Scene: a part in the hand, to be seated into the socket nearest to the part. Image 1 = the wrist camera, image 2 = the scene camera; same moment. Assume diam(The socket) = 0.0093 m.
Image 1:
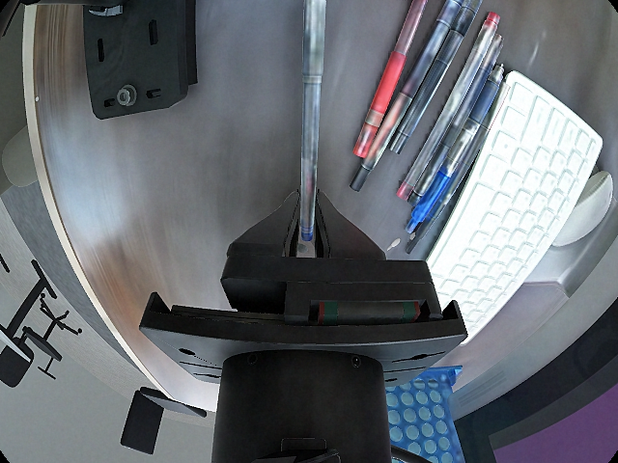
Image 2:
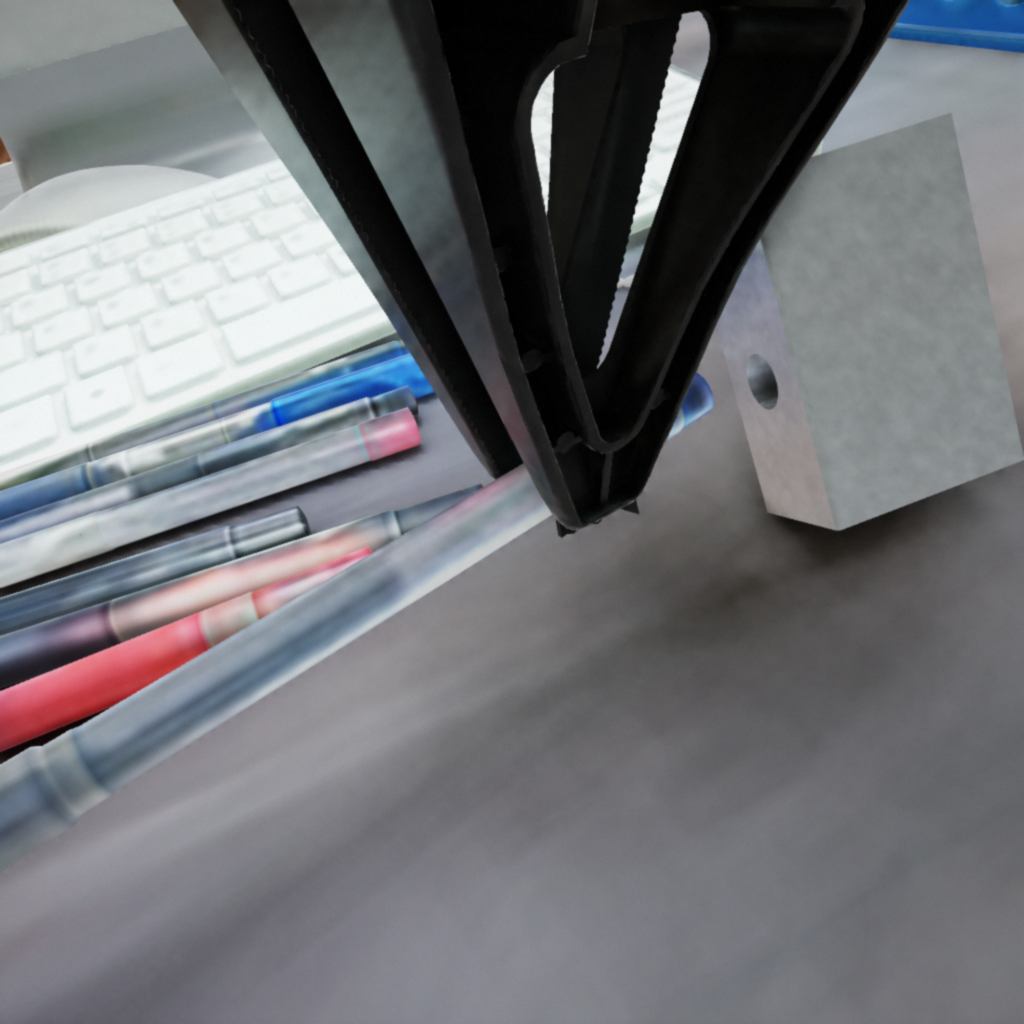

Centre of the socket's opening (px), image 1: (301,248)
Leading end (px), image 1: (306,238)
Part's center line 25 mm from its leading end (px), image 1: (307,205)
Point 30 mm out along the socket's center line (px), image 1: (317,213)
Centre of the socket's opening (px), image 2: (761,382)
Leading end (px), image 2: (697,391)
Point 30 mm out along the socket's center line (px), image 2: (589,442)
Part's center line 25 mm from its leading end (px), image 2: (575,465)
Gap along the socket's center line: 11 mm
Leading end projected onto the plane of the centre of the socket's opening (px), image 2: (762,368)
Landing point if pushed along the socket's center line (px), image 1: (301,250)

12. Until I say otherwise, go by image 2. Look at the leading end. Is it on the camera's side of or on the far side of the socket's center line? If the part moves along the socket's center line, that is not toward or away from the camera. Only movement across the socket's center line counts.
Camera's side

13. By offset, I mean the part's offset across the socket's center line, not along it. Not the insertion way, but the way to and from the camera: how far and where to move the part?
2 mm farther from the camera

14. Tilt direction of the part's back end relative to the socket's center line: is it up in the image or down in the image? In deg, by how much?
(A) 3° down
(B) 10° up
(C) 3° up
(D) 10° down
D

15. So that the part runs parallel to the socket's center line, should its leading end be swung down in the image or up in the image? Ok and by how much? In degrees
10° down

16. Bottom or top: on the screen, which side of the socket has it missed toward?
top

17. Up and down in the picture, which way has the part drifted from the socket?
Up

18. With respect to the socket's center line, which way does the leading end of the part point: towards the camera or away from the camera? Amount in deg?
15° away

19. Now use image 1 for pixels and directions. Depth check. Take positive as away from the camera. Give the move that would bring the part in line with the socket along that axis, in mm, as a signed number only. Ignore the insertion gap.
+3

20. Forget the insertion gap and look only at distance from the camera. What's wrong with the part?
Too close to the camera.
